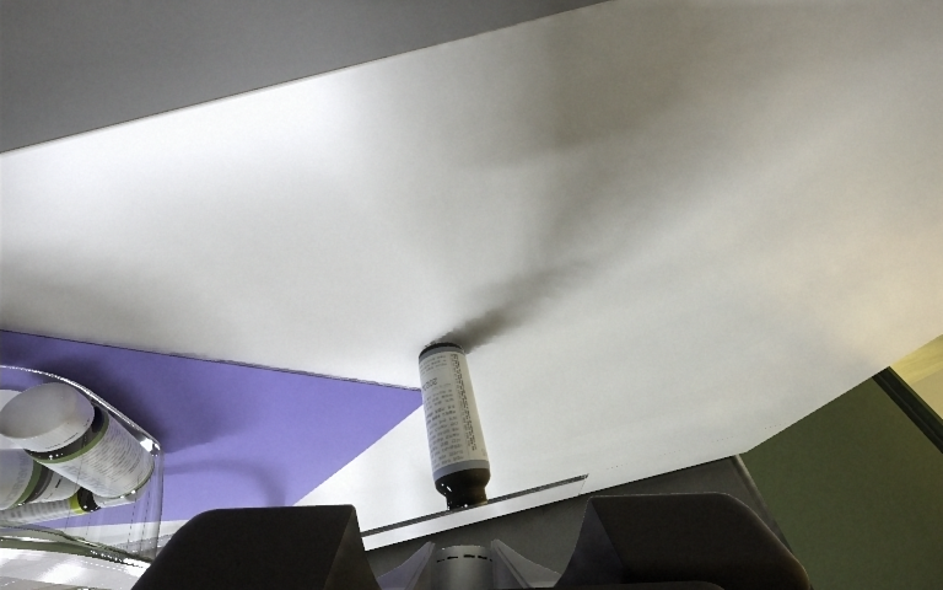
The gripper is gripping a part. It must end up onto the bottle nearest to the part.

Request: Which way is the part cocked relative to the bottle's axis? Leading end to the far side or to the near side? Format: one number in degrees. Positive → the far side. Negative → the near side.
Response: +10
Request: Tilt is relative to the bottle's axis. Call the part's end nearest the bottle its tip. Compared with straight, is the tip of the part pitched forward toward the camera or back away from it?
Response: The tip is pitched back away from the camera.
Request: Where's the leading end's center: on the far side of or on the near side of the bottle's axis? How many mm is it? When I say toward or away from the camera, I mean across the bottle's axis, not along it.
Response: Hard to tell from this view: probably between 10.0 mm to the near side and 2.0 mm to the far side. A closer look or another angle would help.
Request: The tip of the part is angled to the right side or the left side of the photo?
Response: It is angled to the right side.
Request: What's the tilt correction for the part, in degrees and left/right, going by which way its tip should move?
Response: 9° left
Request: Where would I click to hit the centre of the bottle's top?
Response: [467, 506]
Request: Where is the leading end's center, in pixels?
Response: [463, 553]
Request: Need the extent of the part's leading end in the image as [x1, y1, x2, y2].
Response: [434, 544, 492, 561]
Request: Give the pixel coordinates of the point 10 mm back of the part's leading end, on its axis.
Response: [463, 587]
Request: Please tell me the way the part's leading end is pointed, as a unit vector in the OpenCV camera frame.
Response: [-0.03, -0.67, 0.74]
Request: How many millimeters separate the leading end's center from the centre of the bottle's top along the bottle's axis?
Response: 15.1 mm
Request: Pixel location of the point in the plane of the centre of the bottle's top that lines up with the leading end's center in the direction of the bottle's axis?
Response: [456, 507]
